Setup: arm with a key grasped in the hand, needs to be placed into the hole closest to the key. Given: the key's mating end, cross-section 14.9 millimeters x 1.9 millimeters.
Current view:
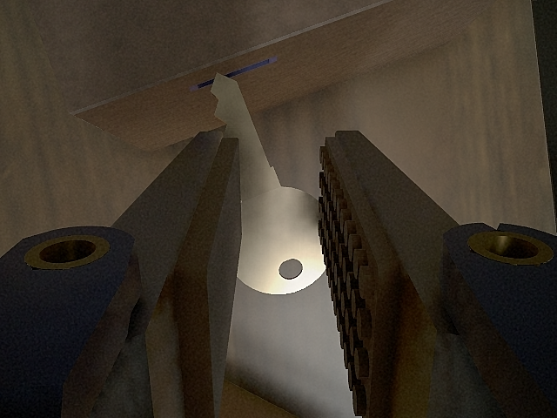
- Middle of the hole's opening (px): (233, 73)
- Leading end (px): (218, 73)
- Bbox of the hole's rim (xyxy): [196, 58, 269, 88]
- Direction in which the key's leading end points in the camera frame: [-0.34, -0.94, -0.02]
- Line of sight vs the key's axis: 75.5°
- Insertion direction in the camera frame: [-0.35, -0.94, -0.01]
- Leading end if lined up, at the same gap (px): (235, 79)
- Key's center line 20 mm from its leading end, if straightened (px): (253, 168)
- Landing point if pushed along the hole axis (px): (215, 67)

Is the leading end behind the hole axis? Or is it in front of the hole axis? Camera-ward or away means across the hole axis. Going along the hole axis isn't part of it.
In front

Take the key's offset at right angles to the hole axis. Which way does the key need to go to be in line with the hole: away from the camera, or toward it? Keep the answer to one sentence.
It needs to go away from the camera.

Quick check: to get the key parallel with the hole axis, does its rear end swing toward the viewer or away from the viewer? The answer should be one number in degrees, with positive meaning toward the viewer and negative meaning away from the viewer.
+0.4
